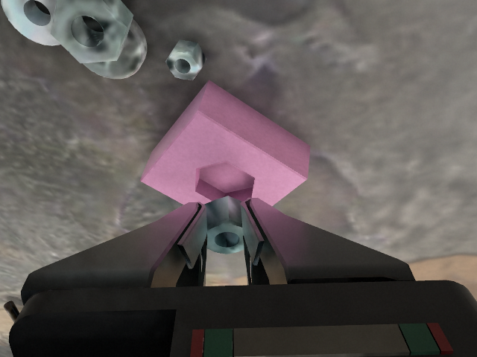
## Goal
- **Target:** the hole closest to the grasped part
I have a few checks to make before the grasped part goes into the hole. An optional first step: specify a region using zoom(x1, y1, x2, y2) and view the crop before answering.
zoom(120, 120, 270, 270)
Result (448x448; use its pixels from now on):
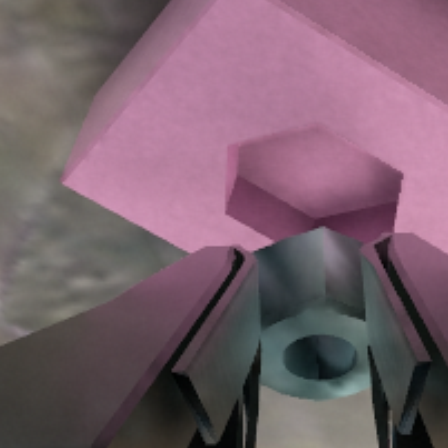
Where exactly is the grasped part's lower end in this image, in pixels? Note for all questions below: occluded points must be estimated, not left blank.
(318, 277)
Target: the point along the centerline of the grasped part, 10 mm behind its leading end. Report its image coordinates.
(319, 350)
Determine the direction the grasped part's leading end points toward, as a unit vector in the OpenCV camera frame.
[-0.04, -0.72, 0.70]
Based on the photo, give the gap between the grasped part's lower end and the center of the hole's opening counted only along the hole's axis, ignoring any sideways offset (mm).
11.8 mm
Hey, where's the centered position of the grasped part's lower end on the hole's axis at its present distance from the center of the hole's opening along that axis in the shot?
(291, 271)
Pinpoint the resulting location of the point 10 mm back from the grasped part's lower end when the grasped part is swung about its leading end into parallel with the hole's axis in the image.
(301, 349)
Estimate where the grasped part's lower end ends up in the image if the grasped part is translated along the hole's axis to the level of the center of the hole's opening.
(336, 199)
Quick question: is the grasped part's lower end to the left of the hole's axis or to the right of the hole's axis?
Right
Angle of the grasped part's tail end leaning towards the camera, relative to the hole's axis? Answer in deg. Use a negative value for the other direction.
3
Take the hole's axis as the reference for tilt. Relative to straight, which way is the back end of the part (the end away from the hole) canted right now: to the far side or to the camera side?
Camera side
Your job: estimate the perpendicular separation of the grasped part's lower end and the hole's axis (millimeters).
2.9 mm
